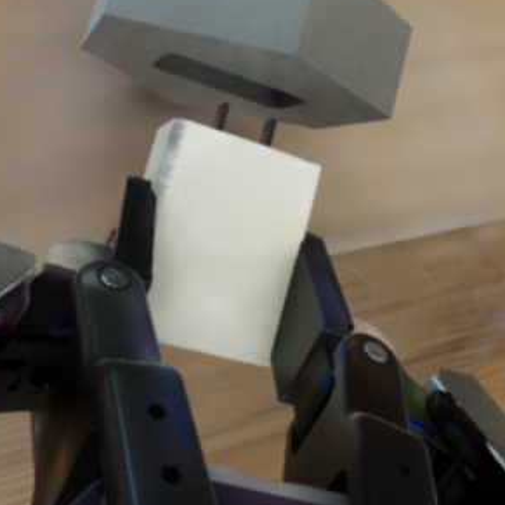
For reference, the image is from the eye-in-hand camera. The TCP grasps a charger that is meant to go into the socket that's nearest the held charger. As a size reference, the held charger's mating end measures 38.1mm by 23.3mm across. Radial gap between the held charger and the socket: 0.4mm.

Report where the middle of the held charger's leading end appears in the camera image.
(248, 112)

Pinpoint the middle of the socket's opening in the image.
(228, 83)

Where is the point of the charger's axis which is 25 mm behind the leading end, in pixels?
(221, 210)

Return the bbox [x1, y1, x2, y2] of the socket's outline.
[149, 51, 311, 109]

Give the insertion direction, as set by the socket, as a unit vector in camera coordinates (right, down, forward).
[0.26, -0.95, 0.18]

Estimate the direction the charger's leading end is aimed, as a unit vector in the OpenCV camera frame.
[0.25, -0.94, 0.23]

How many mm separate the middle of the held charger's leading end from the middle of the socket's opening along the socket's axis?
7.8 mm

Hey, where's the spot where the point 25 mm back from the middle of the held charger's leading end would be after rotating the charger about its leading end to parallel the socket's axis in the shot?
(221, 210)

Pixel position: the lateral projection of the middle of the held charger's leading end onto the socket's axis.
(220, 111)

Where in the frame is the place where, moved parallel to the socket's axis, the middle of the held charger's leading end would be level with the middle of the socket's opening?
(256, 82)

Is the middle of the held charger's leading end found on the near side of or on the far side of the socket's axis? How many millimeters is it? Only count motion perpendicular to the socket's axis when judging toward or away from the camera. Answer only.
10.1 mm to the near side

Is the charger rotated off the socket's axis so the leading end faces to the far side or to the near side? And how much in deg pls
3° to the far side

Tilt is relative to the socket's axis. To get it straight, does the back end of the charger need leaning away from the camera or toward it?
Away from the camera

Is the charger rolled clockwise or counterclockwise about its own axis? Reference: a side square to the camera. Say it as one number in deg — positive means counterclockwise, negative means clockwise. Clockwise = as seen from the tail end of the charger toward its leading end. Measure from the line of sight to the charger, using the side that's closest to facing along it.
-16

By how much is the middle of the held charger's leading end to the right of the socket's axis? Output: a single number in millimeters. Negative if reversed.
6.9
